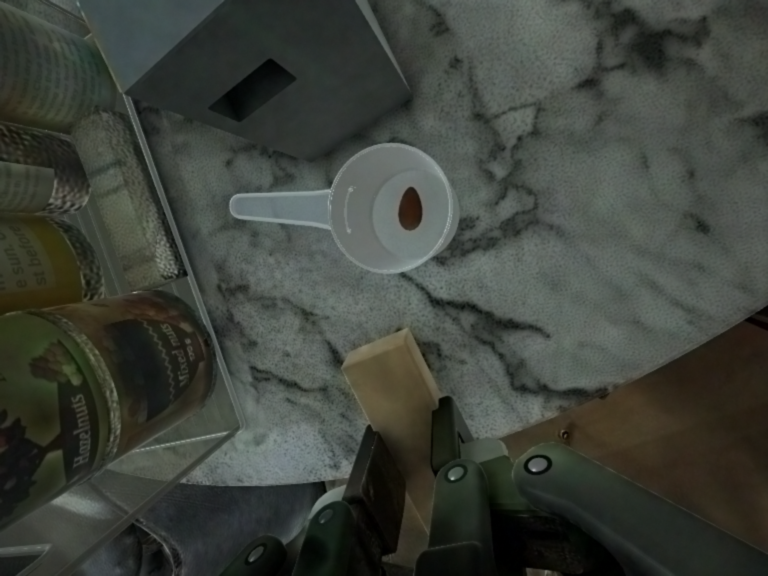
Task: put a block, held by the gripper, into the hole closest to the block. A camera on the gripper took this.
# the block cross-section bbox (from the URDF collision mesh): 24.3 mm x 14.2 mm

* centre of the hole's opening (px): (253, 93)
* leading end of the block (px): (375, 346)
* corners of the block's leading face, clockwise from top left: (349, 351), (408, 326), (405, 341), (339, 367)
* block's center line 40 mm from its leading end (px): (423, 442)
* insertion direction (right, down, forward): [-0.43, -0.90, -0.01]
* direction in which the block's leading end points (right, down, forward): [-0.43, -0.89, -0.14]
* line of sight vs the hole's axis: 59 deg
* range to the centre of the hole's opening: 13.6 cm
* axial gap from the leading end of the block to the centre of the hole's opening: 89.9 mm
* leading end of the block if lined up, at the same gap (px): (377, 350)
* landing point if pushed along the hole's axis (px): (261, 110)

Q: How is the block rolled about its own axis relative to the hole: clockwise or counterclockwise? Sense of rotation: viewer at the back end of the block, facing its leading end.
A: clockwise

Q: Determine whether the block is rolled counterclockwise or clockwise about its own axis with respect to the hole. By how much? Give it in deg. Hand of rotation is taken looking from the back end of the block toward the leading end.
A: clockwise, 6 deg

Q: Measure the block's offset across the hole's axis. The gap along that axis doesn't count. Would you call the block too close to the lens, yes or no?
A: No

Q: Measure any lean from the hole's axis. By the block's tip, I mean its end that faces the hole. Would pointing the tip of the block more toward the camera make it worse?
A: Yes

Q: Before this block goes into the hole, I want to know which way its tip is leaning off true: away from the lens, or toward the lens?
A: Toward the lens

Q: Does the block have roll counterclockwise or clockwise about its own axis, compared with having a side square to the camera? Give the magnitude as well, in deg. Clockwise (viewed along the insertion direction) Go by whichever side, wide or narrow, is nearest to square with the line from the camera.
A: counterclockwise, 18 deg
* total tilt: 7 deg
